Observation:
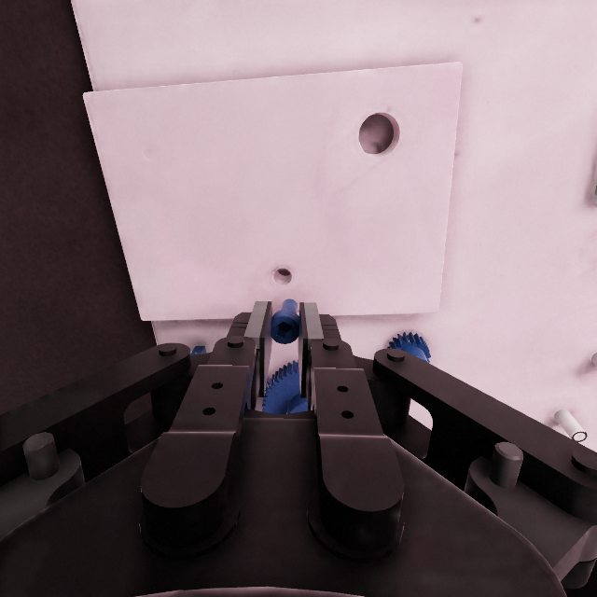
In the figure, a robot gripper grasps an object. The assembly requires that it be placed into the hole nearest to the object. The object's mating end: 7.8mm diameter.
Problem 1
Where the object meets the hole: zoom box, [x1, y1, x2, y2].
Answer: [220, 260, 320, 360]
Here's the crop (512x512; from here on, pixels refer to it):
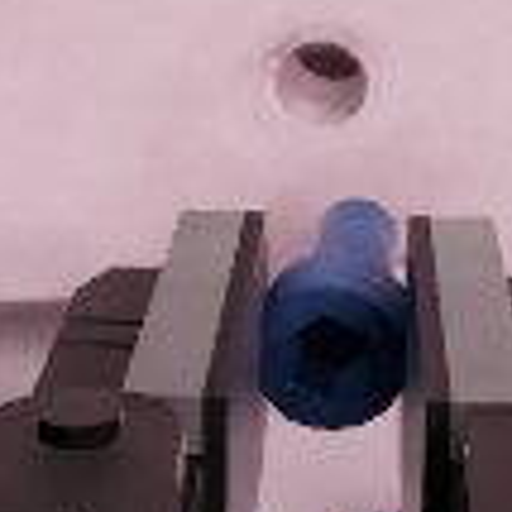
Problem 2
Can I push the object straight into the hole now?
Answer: Not yet. Swing the object's back end 5 deg away from the camera, pivoting on its leading end. Shift the object 6.6 mm left and 9.2 mm toward the camera. Then slide it straight in.
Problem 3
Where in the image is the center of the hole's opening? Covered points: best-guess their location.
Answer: (320, 85)
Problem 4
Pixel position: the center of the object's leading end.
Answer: (357, 237)
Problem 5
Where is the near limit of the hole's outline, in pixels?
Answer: (329, 44)
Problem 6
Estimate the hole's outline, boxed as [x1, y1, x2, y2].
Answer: [275, 43, 364, 128]
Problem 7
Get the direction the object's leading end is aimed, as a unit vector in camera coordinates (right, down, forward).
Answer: [0.06, -0.33, 0.94]
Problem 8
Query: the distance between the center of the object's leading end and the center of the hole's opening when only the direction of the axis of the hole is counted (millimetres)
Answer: 10.3 mm
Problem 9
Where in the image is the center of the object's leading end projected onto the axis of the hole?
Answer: (308, 127)
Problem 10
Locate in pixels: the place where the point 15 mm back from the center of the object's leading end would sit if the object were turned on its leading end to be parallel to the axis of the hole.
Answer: (342, 315)
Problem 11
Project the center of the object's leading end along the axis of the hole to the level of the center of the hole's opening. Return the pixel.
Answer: (367, 190)
